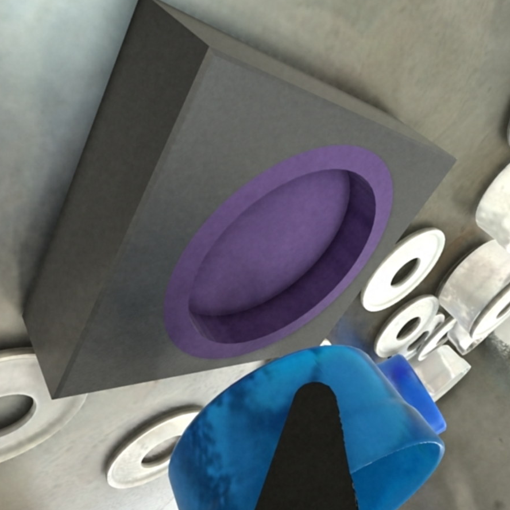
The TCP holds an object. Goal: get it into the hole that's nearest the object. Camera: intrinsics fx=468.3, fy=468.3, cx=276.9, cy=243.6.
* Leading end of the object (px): [274, 416]
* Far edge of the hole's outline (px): [312, 308]
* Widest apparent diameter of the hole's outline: 227 px
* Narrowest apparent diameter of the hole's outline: 118 px
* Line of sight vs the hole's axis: 59°
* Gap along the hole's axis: 26 mm
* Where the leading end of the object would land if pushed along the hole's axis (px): [223, 340]
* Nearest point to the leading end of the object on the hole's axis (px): [352, 335]

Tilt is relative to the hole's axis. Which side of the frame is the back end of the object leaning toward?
Left

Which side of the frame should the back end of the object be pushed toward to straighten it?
Right

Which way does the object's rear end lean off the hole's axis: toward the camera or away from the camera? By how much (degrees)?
Toward, 6°

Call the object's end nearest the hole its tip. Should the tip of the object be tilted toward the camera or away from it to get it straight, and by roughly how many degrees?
Toward the camera, 6°

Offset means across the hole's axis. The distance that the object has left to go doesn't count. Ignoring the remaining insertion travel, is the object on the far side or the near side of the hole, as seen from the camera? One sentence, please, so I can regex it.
It is on the far side.

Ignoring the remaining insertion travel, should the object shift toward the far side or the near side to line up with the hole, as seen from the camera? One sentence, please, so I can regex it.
It should shift toward the near side.
